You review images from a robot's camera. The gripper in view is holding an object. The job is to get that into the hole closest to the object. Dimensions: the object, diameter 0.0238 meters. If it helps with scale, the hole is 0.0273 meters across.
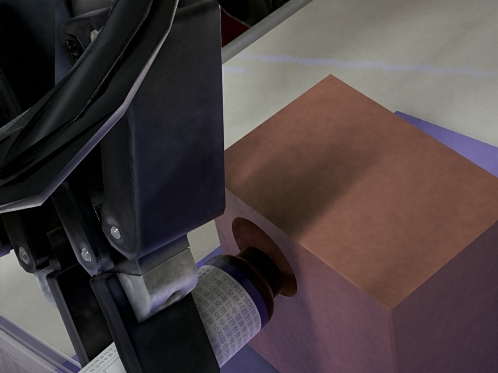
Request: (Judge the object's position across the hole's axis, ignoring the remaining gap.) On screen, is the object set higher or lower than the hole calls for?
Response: lower

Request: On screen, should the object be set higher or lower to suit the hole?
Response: higher

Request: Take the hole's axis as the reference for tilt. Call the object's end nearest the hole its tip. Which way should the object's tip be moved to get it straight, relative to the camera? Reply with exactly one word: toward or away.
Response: toward

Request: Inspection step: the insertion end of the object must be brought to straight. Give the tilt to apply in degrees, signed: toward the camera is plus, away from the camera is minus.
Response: 8°

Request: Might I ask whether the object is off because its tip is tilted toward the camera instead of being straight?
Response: No

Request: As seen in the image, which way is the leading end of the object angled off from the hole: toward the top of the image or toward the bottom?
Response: top
